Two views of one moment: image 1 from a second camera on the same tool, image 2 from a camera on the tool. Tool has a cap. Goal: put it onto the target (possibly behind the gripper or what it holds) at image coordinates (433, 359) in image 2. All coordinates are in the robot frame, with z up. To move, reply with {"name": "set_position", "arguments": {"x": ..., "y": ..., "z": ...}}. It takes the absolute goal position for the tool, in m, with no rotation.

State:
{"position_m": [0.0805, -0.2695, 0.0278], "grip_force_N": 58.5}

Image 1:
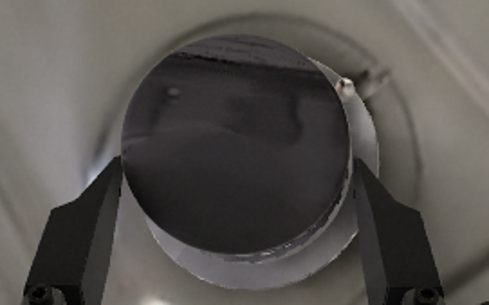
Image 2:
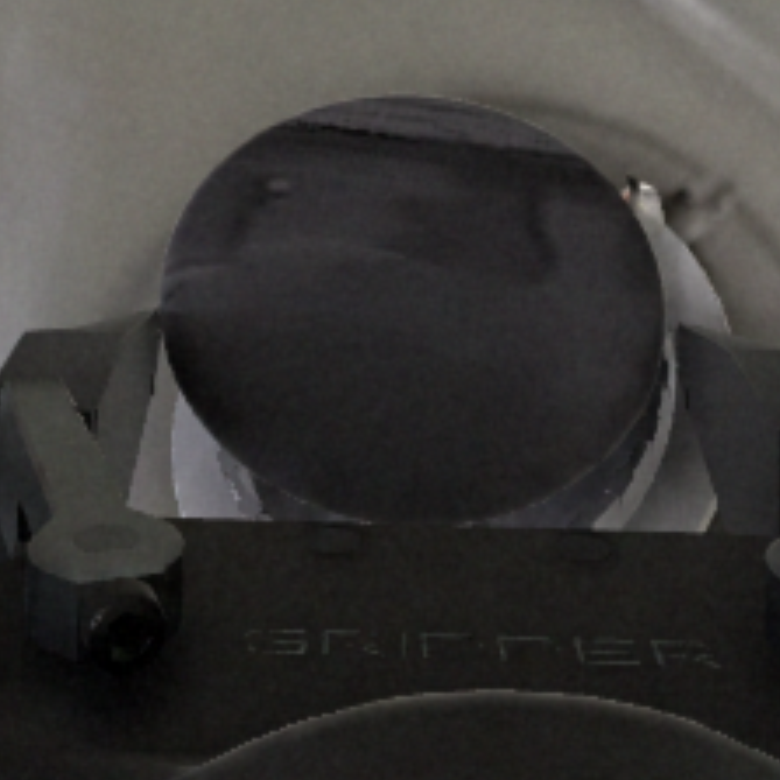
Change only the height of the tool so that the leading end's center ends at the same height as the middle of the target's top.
{"name": "set_position", "arguments": {"x": 0.0805, "y": -0.2695, "z": 0.0169}}
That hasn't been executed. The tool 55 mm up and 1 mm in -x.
{"name": "set_position", "arguments": {"x": 0.0795, "y": -0.2695, "z": 0.0828}}
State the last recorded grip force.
58.5 N
